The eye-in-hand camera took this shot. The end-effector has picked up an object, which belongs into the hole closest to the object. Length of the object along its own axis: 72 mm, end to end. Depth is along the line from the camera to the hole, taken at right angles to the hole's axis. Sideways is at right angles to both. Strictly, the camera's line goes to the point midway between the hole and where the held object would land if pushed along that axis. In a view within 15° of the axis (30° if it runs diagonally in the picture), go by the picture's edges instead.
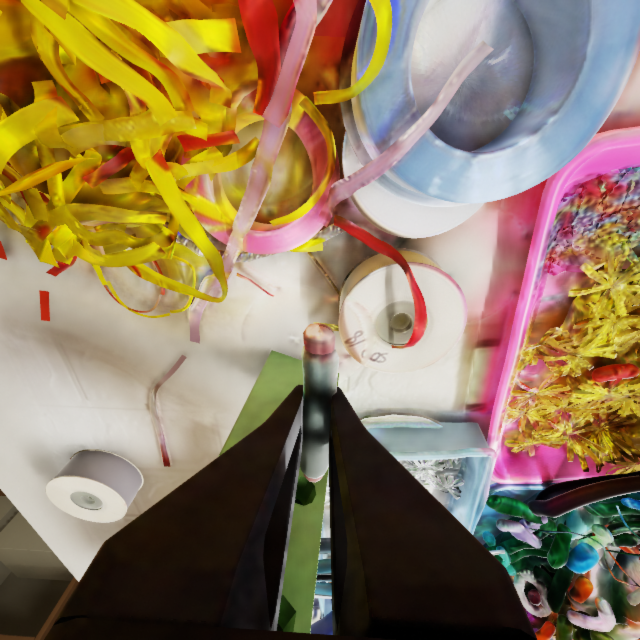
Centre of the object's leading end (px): (313, 476)
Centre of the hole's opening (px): (302, 490)
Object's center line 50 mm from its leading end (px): (317, 381)
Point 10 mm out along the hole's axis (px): (309, 477)
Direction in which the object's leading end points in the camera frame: [-0.04, 0.89, 0.45]

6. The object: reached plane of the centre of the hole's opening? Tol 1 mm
No
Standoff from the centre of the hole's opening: 10.8 mm
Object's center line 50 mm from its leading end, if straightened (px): (357, 391)
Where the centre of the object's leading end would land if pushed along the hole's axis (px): (306, 490)

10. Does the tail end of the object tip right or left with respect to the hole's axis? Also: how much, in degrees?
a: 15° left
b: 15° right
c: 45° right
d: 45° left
a

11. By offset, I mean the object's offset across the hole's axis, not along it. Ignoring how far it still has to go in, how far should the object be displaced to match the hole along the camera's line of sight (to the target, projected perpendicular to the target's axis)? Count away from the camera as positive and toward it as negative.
-0.8 mm

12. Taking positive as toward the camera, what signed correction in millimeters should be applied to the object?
+0.8 mm

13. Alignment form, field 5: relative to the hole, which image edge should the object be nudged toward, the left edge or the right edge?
Left edge

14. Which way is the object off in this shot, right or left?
It's off to the right.
